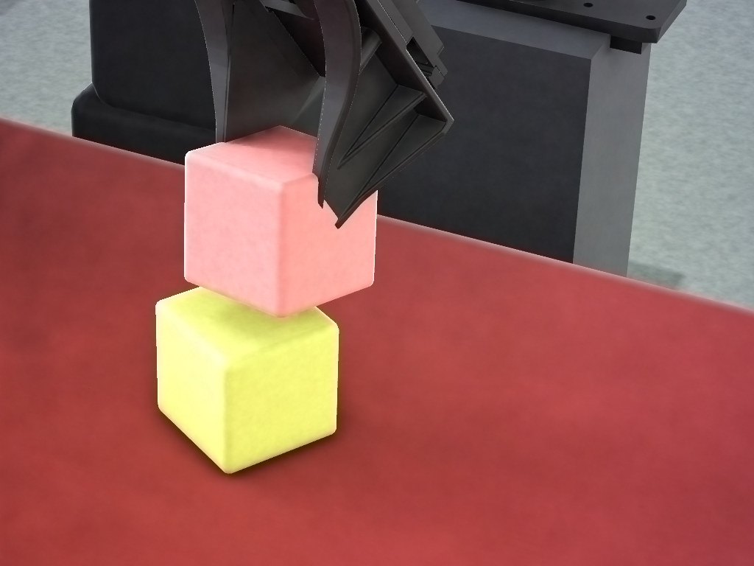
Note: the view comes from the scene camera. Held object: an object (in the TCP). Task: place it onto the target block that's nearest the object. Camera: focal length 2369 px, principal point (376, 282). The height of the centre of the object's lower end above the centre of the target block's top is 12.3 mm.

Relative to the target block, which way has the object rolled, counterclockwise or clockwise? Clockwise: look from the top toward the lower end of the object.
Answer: counterclockwise
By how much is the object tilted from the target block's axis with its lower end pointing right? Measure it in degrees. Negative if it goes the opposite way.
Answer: -1
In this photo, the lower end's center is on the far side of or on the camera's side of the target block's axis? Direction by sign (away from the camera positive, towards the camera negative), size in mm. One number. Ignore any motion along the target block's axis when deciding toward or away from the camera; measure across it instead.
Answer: 4
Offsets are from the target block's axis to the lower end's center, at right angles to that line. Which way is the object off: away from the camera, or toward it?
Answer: away
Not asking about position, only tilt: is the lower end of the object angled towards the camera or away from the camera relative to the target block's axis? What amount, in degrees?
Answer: towards, 11°
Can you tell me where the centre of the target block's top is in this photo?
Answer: (246, 312)
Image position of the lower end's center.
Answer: (278, 284)
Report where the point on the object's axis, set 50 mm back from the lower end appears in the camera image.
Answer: (281, 177)
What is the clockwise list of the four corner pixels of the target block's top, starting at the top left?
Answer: (154, 300), (264, 262), (338, 324), (226, 365)
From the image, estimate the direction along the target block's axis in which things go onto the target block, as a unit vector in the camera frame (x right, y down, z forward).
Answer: [-0.03, 0.84, 0.54]
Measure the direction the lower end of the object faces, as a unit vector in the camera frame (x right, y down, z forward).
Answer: [-0.04, 0.93, 0.37]
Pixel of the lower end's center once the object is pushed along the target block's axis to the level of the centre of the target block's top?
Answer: (278, 307)
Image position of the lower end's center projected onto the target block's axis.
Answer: (246, 288)
